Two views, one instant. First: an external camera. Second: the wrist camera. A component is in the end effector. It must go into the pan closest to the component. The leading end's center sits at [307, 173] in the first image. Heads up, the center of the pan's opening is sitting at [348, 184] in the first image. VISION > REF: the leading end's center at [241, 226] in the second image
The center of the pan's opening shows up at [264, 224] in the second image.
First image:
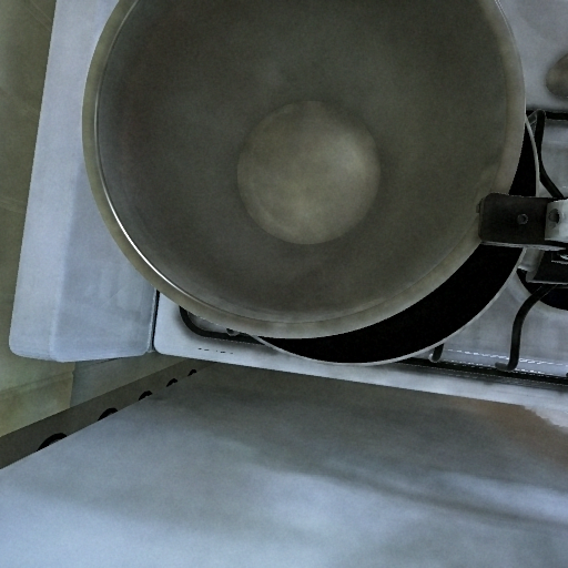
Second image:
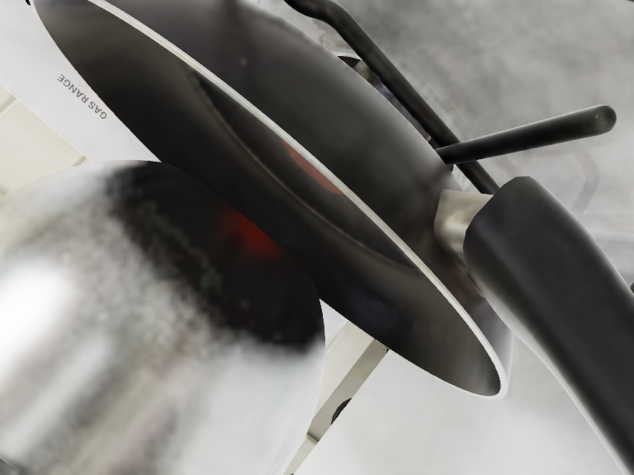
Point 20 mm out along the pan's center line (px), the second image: [238, 254]
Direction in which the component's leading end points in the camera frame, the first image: [0.12, 0.01, 0.99]
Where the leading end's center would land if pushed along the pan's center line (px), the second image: [247, 219]
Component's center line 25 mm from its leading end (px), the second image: [213, 260]
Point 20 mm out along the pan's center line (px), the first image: [349, 177]
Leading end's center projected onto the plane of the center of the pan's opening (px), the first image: [307, 175]
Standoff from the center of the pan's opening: 5.3 mm
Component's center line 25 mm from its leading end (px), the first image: [304, 164]
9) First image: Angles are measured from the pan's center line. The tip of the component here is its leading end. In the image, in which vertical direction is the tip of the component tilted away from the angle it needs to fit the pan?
Up
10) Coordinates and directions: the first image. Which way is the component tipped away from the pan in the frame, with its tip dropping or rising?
rising
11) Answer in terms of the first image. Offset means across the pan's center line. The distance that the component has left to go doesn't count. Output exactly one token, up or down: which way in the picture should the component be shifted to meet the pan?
down
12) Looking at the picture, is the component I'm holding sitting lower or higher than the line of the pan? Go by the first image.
higher
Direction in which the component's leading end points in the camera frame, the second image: [0.61, -0.77, 0.17]
